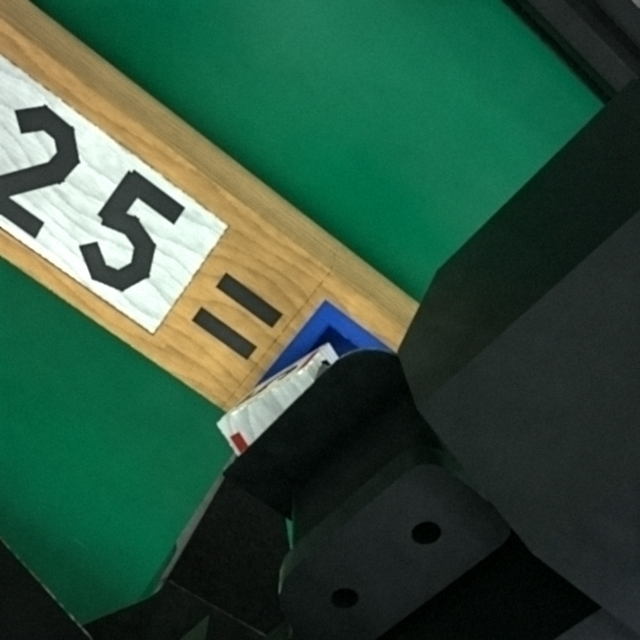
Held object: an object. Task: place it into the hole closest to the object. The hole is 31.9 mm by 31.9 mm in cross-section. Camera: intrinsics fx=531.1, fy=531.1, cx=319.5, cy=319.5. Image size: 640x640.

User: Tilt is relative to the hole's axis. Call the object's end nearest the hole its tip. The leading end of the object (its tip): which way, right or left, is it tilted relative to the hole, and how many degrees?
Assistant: Right, 9°
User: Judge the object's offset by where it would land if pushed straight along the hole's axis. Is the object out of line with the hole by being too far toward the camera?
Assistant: No
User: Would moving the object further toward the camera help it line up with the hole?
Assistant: Yes
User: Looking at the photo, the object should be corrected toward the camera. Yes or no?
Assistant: Yes
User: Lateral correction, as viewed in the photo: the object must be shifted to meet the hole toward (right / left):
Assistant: Right
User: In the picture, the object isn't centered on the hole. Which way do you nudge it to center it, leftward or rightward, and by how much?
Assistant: Rightward, 6 mm
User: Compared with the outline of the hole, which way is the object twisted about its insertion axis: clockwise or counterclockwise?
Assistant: It's twisted clockwise.
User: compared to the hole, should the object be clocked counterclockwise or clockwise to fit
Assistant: counterclockwise
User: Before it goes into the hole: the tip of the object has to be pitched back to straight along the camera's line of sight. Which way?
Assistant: Toward the lens
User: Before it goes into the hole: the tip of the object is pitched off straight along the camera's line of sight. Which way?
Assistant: Away from the lens
